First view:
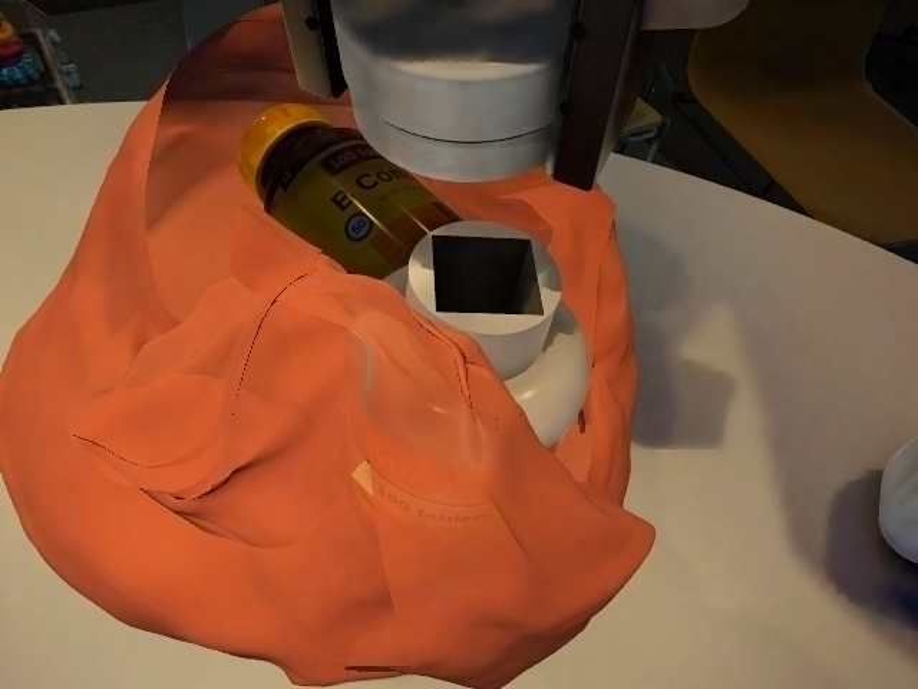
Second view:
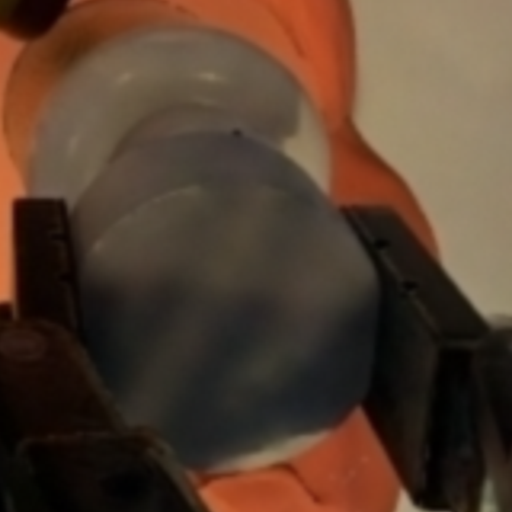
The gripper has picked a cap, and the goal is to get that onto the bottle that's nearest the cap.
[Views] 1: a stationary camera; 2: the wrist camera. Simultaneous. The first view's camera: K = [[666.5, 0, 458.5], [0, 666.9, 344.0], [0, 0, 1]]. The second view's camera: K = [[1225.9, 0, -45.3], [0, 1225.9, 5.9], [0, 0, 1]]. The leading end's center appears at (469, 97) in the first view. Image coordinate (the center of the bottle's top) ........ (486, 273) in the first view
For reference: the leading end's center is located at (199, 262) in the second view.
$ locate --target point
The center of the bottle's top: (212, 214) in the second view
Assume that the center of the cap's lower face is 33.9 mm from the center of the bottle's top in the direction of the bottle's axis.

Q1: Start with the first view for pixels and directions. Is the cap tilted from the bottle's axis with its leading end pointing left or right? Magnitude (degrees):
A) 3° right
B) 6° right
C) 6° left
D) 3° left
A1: B
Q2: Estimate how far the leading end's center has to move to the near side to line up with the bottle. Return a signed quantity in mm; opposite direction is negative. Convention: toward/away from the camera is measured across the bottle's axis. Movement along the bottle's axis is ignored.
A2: 5.7
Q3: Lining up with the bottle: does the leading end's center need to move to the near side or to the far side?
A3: Near side
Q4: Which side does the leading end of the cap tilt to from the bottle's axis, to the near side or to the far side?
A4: Far side
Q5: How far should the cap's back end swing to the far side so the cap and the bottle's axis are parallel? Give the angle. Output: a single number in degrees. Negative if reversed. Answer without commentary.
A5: 8
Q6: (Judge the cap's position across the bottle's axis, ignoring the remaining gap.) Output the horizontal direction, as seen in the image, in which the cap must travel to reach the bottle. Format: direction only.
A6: right
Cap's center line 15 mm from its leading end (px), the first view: (470, 11)
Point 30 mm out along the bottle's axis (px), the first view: (514, 147)
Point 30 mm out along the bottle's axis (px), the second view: (264, 272)
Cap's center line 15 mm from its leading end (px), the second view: (218, 318)
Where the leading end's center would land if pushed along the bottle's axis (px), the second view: (151, 198)
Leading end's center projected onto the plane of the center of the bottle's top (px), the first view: (446, 245)
